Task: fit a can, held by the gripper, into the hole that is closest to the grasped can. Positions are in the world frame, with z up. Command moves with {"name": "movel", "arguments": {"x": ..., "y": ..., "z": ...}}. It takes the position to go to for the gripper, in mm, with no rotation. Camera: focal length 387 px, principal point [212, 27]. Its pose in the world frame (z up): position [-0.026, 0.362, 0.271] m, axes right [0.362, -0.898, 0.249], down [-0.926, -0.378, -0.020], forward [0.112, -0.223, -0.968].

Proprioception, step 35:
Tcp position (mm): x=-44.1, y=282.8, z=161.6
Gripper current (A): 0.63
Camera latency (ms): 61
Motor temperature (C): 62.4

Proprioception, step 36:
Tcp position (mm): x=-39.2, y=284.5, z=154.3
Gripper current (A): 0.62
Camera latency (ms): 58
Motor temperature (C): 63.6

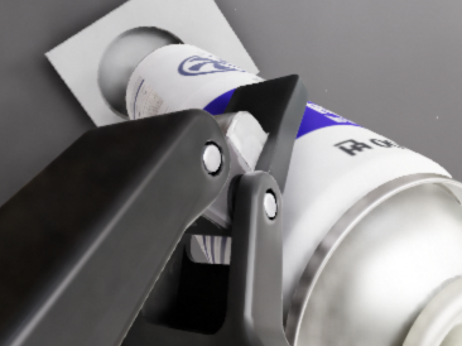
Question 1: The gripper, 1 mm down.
{"name": "movel", "arguments": {"x": -39.2, "y": 284.5, "z": 153.3}}
